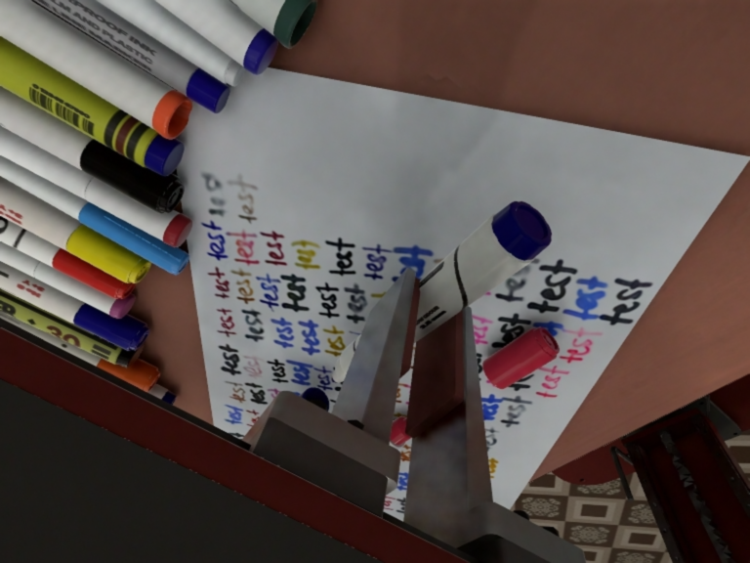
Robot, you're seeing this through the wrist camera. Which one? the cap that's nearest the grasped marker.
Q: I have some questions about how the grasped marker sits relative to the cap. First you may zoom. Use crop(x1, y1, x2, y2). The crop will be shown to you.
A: crop(270, 340, 370, 440)
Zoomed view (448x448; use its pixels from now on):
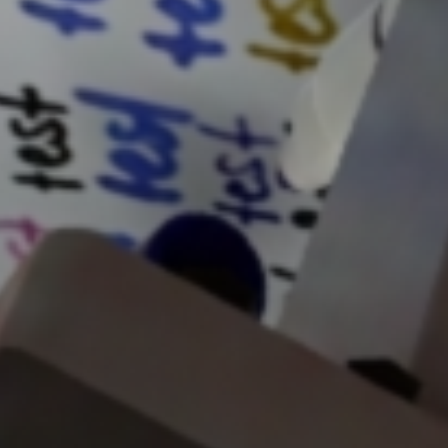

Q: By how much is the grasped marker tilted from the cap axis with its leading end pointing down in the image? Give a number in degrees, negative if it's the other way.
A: 0

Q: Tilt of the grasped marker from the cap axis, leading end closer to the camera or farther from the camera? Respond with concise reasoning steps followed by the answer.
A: If it were straight, the grasped marker would be seen about 44° from end-on
It's seen about 28° from end-on
Its back end leans 44 - 28 = 16° closer to the camera, so its leading end points farther from the camera
Final answer: Farther

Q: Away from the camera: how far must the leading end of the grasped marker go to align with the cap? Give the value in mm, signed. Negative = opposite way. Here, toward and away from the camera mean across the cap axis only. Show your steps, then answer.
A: Leading end at (282, 182), cap at (210, 274)
Gap along the axis ≈ 16.4 mm
Pushed straight in, it lands at (204, 245)
Its miss has a component of 12.4 px farther from the camera
Scale that way ≈ 6.72 px/mm
Offset = 12.4 / 6.72 = 1.8 mm
Final answer: -1.8

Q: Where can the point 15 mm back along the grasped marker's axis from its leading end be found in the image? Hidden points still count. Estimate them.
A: (335, 139)

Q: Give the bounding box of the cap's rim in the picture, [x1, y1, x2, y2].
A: [160, 220, 259, 331]

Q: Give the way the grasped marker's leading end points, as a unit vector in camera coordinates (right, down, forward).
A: [-0.46, 0.48, 0.75]

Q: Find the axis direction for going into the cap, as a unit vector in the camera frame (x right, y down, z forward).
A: [-0.61, 0.58, 0.54]

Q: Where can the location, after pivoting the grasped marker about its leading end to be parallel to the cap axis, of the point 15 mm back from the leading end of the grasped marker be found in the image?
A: (359, 119)
